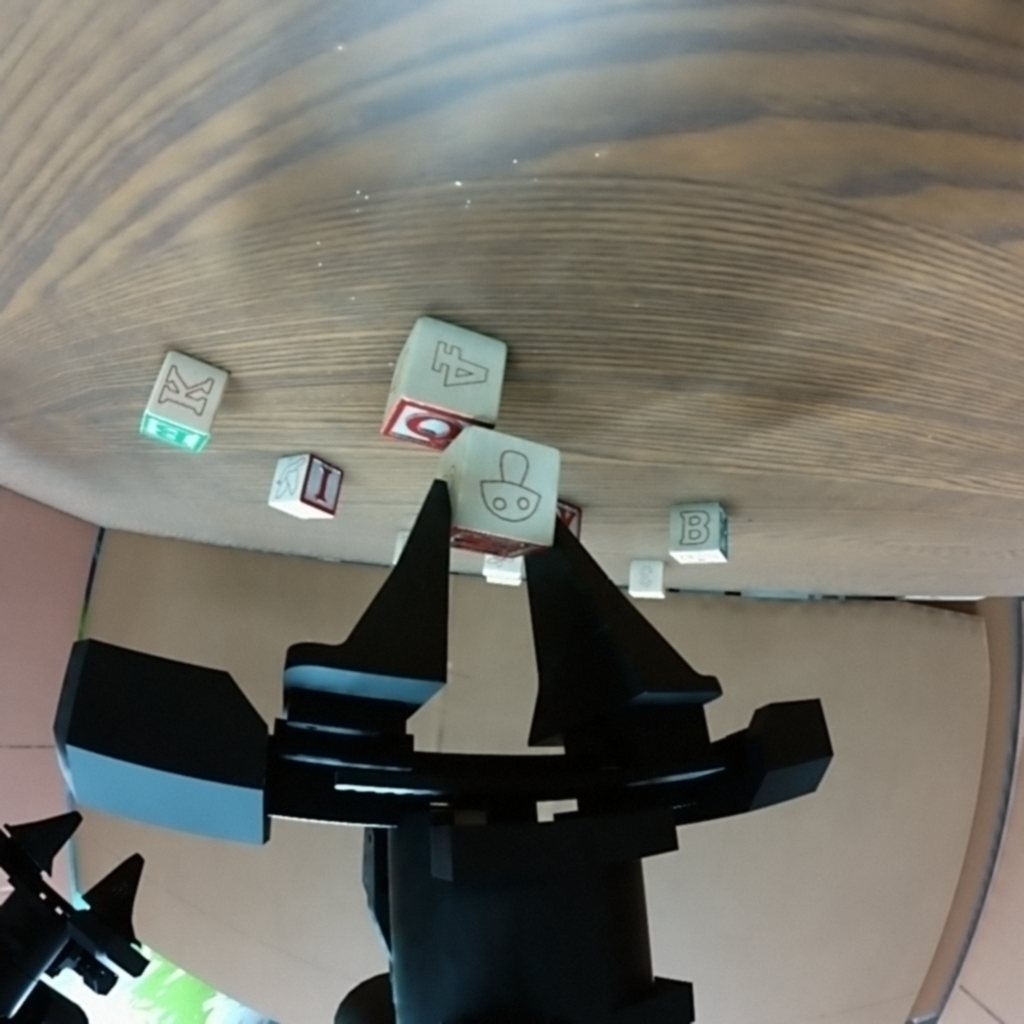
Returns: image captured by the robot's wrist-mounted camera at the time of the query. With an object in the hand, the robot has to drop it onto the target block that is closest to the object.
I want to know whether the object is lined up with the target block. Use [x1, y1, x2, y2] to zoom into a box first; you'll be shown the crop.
[270, 230, 690, 650]
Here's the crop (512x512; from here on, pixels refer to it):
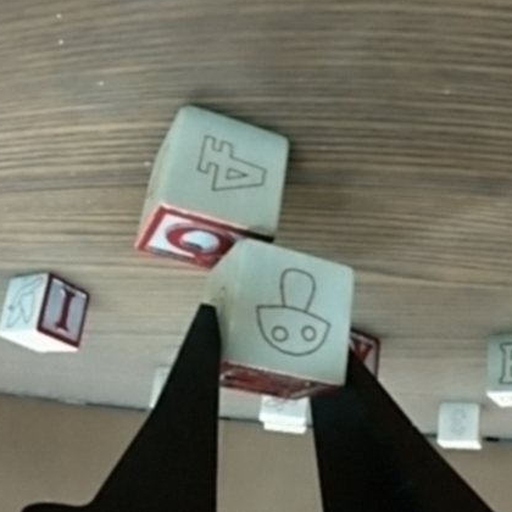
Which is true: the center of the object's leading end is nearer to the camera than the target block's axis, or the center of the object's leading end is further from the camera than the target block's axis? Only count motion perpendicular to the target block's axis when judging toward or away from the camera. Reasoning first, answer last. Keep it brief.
Leading end at [278, 270], target block at [200, 244]
Gap along the axis ≈ 3.1 mm
Pushed straight on, it lands at [279, 259]
Its miss has a component of 2.9 px further from the camera
Scale that way ≈ 1.58 px/mm
Offset = 2.9 / 1.58 = 1.8 mm
Answer: Further
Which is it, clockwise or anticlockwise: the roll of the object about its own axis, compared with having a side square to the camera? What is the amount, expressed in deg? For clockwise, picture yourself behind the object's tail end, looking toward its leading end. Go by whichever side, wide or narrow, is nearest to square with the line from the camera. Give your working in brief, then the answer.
Across its leading end, its midline runs from [223, 256] to [330, 284]
Square to the camera, that would run from [220, 263] to [335, 278]
So it's rolled about 20° clockwise
Answer: Clockwise, 20 degrees
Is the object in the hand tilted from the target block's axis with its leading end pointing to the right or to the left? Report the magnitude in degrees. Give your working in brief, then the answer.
Leading end at [278, 270]
20 mm back along its center line: [268, 345]
If it were straight, that would be at [268, 344]
The difference has a component of 0.1 px to the right
At about 4.05 px/mm, that's 0.1 / 4.05 = 0.0 mm
Its tail end leans asin(0.0 / 20) = 0° that way
Answer: 0 degrees
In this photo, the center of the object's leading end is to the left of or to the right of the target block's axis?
Right
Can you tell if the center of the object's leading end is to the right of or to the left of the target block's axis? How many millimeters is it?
Right, 20.5 mm
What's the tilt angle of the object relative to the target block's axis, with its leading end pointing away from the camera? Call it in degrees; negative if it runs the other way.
-1
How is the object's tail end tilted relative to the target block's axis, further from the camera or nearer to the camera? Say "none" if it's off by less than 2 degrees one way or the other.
none
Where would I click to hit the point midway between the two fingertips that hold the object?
[274, 327]
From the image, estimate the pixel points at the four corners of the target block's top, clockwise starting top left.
[157, 204], [278, 239], [235, 276], [132, 249]
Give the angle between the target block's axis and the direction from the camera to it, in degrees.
66 degrees
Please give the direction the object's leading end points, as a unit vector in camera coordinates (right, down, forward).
[0.11, -0.96, 0.26]
